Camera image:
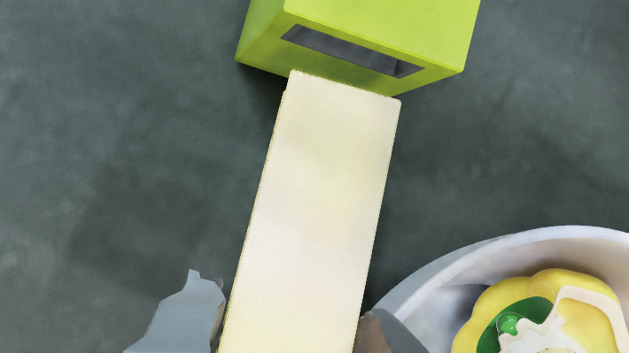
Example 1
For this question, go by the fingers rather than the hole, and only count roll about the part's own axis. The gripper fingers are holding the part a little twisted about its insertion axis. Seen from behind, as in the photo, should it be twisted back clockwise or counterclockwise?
Clockwise

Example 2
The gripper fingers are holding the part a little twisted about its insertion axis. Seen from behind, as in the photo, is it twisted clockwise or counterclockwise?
Counterclockwise

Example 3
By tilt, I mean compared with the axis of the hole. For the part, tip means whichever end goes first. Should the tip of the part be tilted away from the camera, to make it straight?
No

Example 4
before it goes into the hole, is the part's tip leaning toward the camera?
no

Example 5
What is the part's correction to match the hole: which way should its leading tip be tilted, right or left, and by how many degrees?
Right, 1.7 degrees

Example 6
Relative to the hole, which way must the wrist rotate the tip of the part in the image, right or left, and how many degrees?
Right, 1.7 degrees

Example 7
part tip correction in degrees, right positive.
1.7

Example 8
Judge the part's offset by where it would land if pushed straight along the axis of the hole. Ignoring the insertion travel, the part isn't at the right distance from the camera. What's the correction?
Move it farther from the camera.

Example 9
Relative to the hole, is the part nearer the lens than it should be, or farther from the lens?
Nearer

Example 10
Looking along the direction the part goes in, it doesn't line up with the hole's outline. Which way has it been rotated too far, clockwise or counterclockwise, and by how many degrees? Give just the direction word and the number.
counterclockwise 9.1

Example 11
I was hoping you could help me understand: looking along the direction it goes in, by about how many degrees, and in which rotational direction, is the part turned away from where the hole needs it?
9.1° counterclockwise
